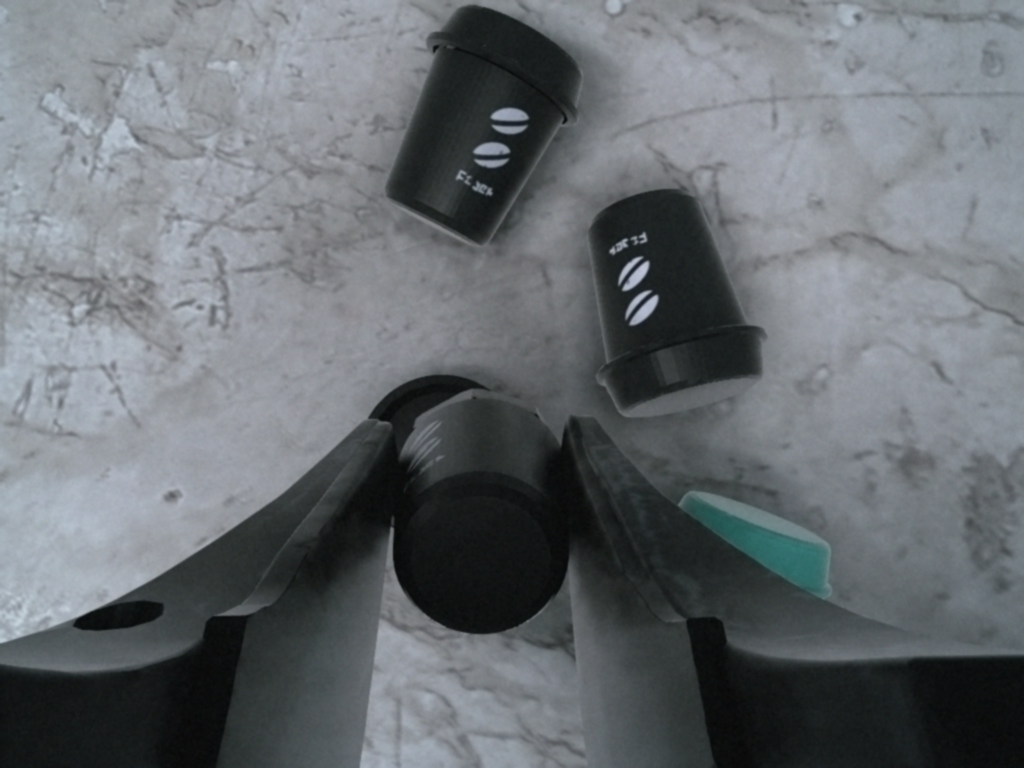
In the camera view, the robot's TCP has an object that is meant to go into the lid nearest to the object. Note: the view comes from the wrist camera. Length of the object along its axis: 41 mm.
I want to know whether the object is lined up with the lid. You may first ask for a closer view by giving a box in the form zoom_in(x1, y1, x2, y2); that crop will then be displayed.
zoom_in(210, 190, 650, 630)
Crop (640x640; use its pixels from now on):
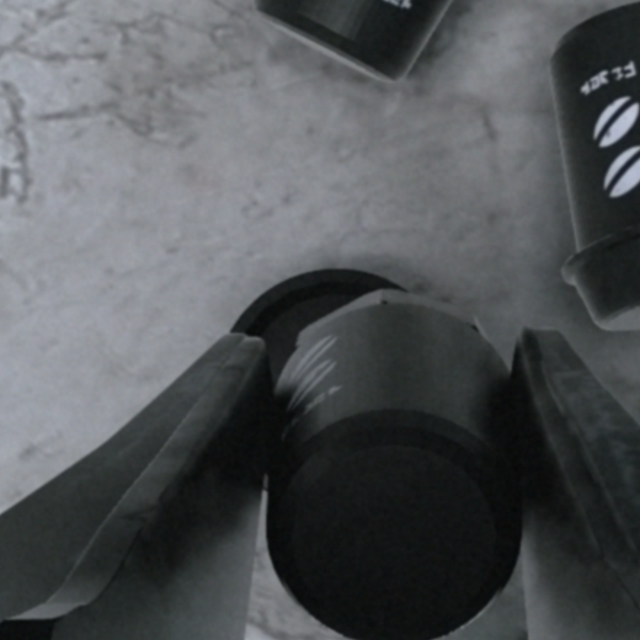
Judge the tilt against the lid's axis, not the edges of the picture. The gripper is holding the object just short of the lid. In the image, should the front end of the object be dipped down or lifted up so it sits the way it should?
down
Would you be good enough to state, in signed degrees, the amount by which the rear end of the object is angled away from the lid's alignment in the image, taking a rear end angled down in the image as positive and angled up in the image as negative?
+18°
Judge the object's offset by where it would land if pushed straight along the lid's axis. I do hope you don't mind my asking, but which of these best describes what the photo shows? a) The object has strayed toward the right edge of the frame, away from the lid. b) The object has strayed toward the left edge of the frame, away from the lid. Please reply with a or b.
a
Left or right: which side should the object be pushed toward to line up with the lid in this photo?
left
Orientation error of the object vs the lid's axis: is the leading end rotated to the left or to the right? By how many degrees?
0°
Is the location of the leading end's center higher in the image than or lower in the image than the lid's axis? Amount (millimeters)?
Lower, 1.1 mm
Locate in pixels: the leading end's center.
[396, 401]
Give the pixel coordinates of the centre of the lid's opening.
[337, 390]
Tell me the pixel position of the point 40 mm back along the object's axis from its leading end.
[394, 535]
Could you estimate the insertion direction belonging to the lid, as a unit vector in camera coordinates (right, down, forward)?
[-0.04, 0.07, 1.00]
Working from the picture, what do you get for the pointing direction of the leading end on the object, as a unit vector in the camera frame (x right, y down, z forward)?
[-0.03, -0.24, 0.97]
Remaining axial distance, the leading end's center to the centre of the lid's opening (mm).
Hard to tell from nearly end-on: about 14 to 34 mm. A side view would help.
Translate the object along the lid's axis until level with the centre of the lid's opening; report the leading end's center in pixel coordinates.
[396, 398]
